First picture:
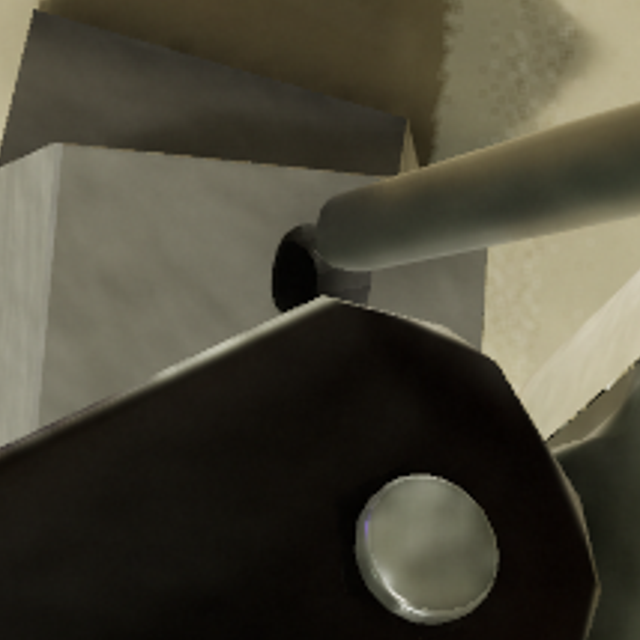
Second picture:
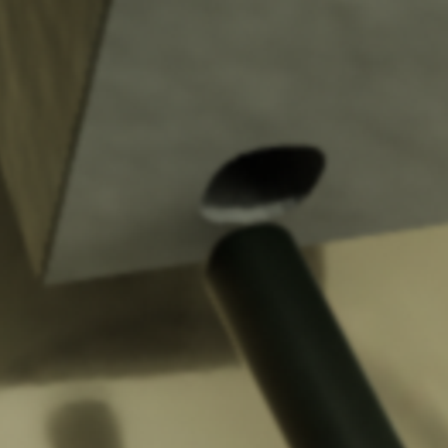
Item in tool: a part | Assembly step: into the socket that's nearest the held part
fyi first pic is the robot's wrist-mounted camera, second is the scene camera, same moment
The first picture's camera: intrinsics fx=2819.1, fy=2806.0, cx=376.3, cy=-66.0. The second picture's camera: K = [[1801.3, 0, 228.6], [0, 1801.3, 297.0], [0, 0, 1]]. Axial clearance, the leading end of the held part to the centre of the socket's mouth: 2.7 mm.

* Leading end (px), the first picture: (350, 233)
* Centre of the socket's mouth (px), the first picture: (322, 276)
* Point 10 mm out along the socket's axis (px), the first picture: (353, 271)
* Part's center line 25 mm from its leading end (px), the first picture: (411, 217)
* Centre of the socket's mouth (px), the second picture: (262, 184)
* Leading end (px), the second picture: (240, 244)
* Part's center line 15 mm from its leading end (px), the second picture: (317, 392)
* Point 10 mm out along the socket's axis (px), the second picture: (302, 284)
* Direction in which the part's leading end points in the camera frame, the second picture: [-0.40, -0.80, 0.45]
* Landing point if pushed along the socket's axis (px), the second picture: (230, 218)
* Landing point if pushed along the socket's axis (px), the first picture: (342, 235)
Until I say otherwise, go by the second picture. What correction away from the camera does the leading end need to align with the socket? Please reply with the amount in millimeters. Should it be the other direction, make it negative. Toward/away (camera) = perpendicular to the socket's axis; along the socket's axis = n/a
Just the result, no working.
-3.2
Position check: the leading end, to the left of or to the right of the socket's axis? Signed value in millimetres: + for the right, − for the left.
-3.5
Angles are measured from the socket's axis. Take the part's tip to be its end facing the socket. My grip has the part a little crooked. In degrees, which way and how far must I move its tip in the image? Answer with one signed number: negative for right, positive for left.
-5.7°
